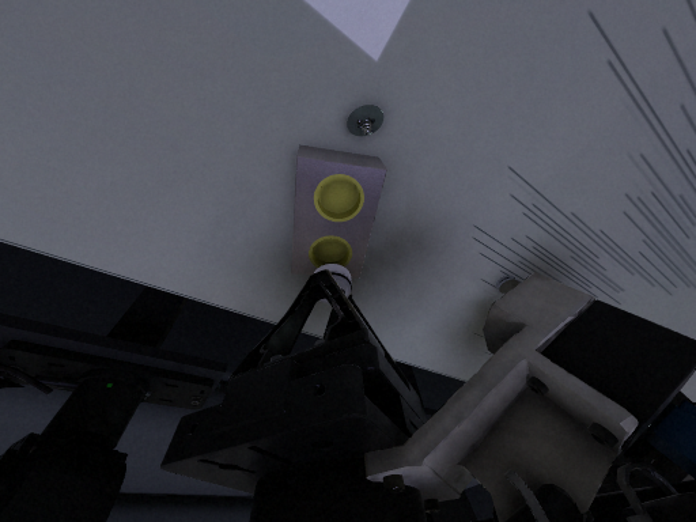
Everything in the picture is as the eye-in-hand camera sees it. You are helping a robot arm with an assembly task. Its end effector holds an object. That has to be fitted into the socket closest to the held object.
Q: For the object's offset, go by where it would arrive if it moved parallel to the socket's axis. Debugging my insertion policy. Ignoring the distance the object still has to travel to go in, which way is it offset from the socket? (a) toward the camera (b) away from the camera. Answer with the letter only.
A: b
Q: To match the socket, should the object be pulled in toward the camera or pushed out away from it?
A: Pulled in
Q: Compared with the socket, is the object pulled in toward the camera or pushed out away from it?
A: Pushed out
